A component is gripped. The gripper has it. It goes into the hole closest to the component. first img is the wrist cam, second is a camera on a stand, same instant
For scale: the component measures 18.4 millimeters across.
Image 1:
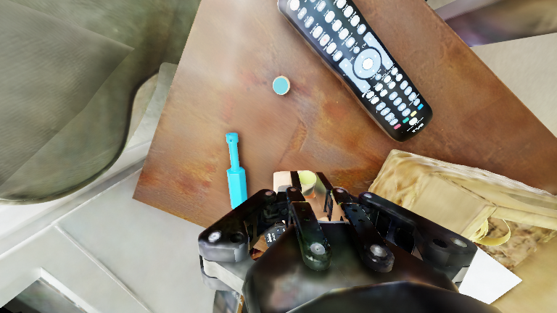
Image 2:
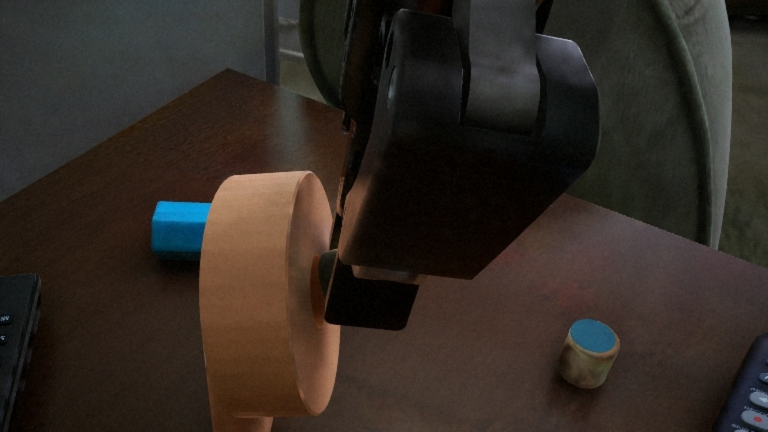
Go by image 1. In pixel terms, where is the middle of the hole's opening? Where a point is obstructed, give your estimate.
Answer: (306, 191)
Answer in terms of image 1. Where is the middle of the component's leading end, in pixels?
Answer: (304, 188)
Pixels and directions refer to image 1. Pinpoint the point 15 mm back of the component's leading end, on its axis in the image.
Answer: (306, 179)
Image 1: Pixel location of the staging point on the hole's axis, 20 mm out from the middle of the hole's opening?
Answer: (311, 176)
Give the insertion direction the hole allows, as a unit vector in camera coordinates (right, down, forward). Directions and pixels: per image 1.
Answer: [-0.11, 0.81, 0.58]
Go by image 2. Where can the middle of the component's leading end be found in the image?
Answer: (328, 285)
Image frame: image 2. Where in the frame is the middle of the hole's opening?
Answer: (318, 290)
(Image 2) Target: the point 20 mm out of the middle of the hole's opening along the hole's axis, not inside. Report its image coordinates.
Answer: (391, 287)
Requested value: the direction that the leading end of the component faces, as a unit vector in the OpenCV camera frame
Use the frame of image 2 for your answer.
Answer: [-0.96, 0.23, 0.17]
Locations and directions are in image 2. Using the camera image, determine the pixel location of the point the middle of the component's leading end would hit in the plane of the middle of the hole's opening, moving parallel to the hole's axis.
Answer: (320, 285)
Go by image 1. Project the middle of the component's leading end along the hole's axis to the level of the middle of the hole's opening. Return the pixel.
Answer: (303, 190)
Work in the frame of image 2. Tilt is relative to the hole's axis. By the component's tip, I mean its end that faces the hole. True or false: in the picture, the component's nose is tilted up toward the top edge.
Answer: False
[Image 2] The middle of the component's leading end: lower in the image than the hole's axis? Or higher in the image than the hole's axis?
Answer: Higher
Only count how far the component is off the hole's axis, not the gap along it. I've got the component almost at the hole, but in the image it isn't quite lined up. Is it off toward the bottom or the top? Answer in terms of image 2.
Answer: top
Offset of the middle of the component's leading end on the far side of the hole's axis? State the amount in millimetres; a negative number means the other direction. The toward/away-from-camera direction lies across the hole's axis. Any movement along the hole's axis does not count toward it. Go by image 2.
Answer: 3.0
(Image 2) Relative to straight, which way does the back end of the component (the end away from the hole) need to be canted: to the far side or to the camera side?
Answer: Far side
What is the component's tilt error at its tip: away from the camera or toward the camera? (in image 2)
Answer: The tip is off by 4° away from the camera.
